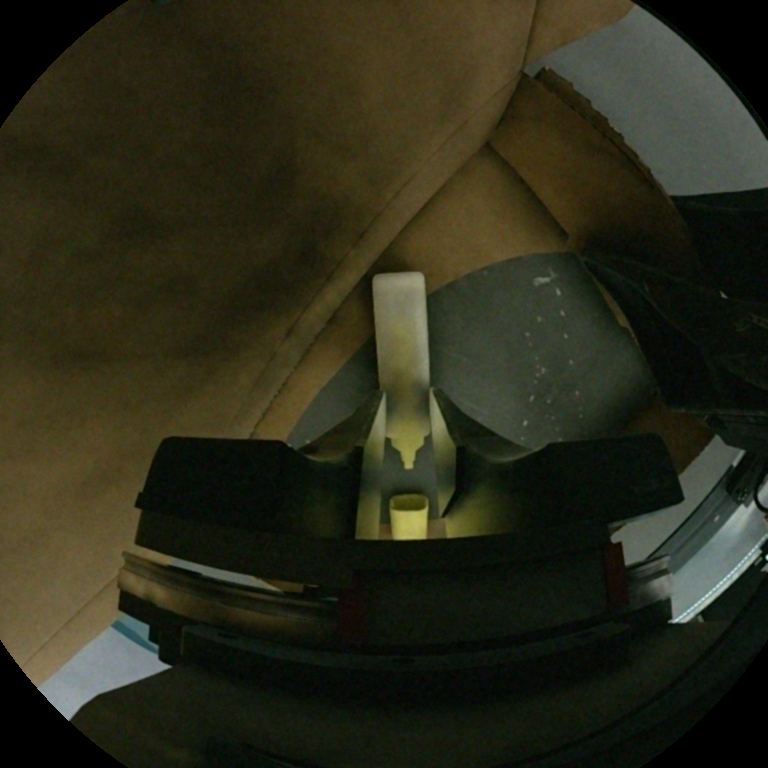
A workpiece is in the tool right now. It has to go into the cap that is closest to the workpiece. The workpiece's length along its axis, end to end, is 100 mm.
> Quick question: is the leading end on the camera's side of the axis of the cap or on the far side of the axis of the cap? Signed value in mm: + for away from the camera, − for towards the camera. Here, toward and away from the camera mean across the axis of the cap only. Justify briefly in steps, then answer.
Leading end at [408, 467], cap at [408, 502]
Gap along the axis ≈ 35.2 mm
Pushed straight in, it lands at [409, 512]
Its miss has a component of 10.1 px towards the camera
Scale that way ≈ 1.13 px/mm
Offset = 10.1 / 1.13 = 8.9 mm
=> -8.9

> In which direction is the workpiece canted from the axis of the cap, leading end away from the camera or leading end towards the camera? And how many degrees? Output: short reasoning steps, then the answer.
If it were straight, the workpiece would be seen about 52° from end-on
It's seen about 55° from end-on
Its rear end leans 55 - 52 = 3° away from the camera, so its leading end points towards the camera
=> 3 degrees towards
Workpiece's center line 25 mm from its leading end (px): [406, 427]
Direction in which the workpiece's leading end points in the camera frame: [0.07, 0.94, 0.33]
